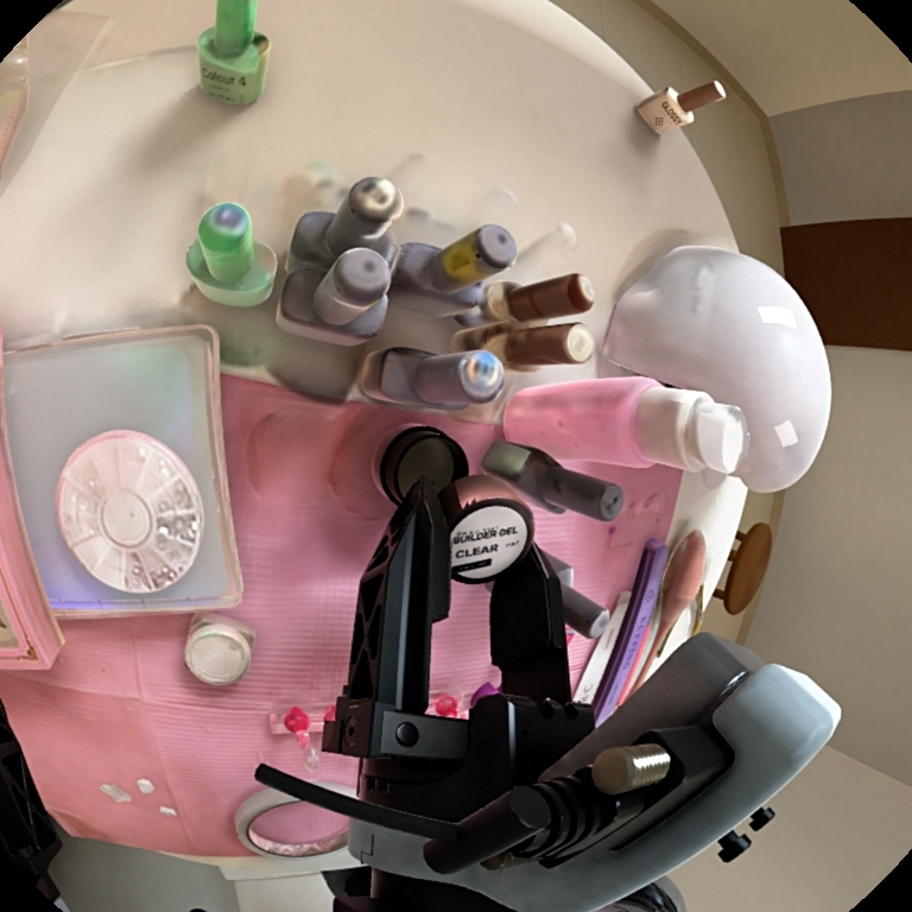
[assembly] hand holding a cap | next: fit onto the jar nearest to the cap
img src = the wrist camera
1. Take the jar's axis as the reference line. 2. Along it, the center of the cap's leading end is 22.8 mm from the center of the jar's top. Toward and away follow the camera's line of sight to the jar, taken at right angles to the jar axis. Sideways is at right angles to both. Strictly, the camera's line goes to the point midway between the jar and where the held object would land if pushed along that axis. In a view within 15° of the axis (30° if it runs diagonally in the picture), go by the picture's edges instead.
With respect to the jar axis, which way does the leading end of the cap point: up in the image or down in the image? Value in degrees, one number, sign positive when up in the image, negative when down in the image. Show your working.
Leading end at (472, 520)
10 mm back along its center line: (482, 535)
If it were straight, that would be at (486, 528)
The difference has a component of 8.0 px down in the image
At about 2.93 px/mm, that's 8.0 / 2.93 = 2.7 mm
Its back end leans asin(2.7 / 10) = 16° that way, so its leading end points up in the image
=> 16

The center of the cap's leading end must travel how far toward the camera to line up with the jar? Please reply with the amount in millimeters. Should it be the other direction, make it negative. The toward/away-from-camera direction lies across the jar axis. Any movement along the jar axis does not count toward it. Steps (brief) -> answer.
Leading end at (472, 520), jar at (433, 475)
Gap along the axis ≈ 22.8 mm
Pushed straight on, it lands at (445, 503)
Its miss has a component of 24.1 px away from the camera
Scale that way ≈ 2.19 px/mm
Offset = 24.1 / 2.19 = 11.0 mm
=> 11.0

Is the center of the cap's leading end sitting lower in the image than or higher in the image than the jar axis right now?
Lower

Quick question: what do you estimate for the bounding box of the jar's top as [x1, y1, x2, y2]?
[394, 433, 469, 514]
